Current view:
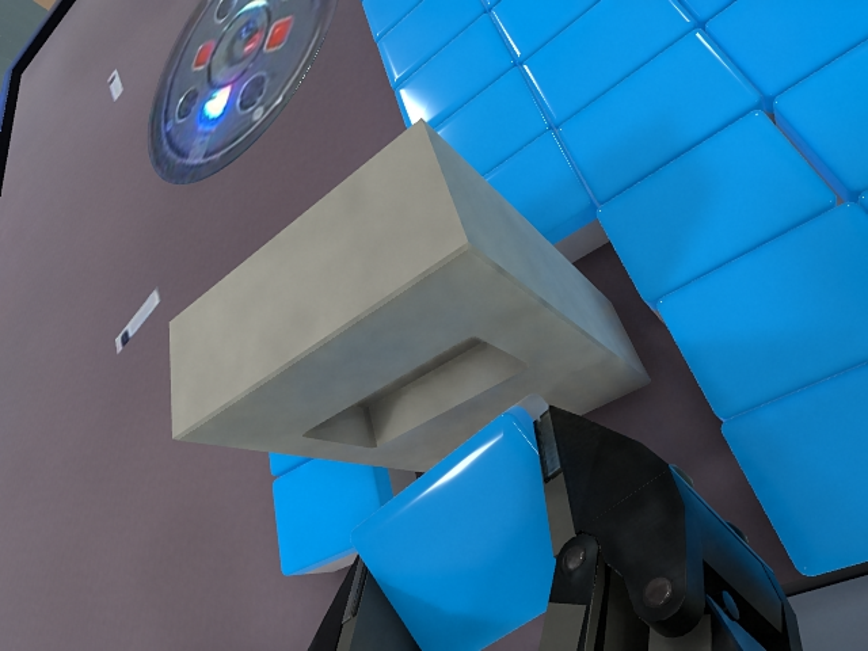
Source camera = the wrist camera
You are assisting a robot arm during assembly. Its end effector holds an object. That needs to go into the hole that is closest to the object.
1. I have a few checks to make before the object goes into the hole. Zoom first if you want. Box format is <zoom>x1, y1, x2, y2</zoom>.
<zoom>240, 191, 700, 651</zoom>
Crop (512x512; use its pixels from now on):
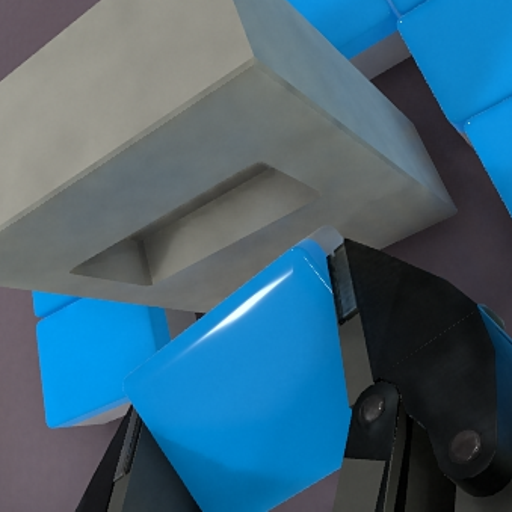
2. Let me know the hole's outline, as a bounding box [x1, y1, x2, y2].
[64, 159, 325, 286]
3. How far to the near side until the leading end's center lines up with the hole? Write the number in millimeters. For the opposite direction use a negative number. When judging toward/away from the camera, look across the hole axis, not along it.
3.6
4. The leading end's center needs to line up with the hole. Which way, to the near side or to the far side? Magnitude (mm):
Near side, 3.6 mm
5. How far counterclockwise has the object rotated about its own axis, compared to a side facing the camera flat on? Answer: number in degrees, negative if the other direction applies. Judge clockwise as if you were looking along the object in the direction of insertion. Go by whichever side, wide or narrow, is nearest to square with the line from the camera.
27
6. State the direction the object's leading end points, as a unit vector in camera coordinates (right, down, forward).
[-0.60, -0.78, 0.21]
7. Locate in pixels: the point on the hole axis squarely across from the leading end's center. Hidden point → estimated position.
(212, 298)
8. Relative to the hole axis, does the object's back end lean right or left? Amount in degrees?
Right, 21°
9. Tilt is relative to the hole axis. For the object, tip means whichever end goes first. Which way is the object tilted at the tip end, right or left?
Left
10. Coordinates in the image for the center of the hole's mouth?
(195, 233)
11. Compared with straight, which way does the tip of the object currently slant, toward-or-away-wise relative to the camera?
Toward the camera
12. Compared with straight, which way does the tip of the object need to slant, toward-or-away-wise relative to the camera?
Away from the camera
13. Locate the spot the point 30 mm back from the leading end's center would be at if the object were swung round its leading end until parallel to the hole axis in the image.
(267, 449)
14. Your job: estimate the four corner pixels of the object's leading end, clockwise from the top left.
(116, 383), (297, 242), (329, 220), (173, 341)
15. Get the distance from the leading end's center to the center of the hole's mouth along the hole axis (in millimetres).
15.2 mm
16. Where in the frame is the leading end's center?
(225, 299)
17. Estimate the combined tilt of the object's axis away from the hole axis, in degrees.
26°
